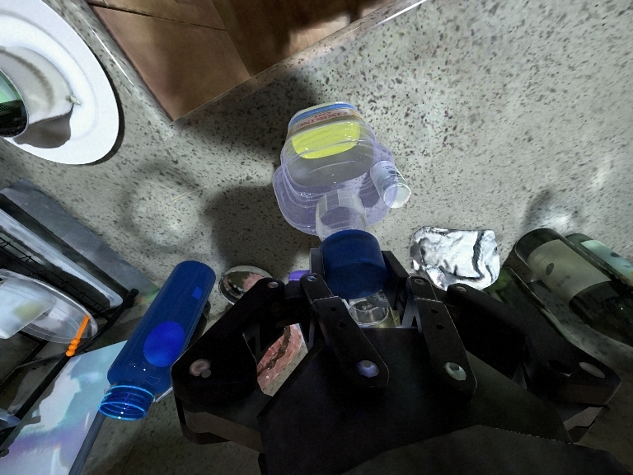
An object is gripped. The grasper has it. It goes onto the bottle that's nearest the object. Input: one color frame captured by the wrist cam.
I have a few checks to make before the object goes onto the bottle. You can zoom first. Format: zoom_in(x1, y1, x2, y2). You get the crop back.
zoom_in(320, 180, 430, 290)
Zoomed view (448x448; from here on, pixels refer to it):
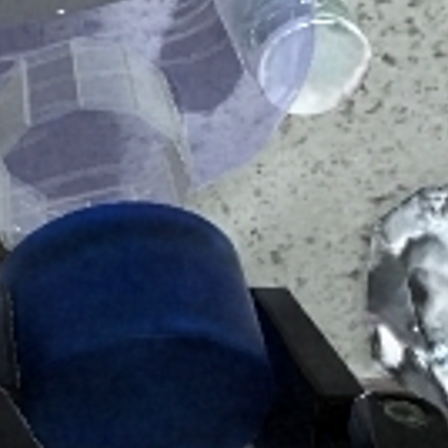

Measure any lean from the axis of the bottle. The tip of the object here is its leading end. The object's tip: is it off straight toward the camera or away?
Toward, by 11.2°.

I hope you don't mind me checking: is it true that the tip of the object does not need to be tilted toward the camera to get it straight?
Yes

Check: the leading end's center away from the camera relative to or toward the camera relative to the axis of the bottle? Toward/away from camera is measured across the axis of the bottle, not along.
Away

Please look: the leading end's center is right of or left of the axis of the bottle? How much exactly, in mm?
2 mm right

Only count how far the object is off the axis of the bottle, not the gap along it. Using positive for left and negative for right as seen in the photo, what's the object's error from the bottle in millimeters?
-2 mm
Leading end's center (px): (115, 284)
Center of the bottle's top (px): (89, 194)
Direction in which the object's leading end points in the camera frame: [-0.05, -0.74, 0.67]
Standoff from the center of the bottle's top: 9 mm
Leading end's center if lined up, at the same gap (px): (93, 226)
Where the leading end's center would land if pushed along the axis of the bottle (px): (110, 251)
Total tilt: 11.2°
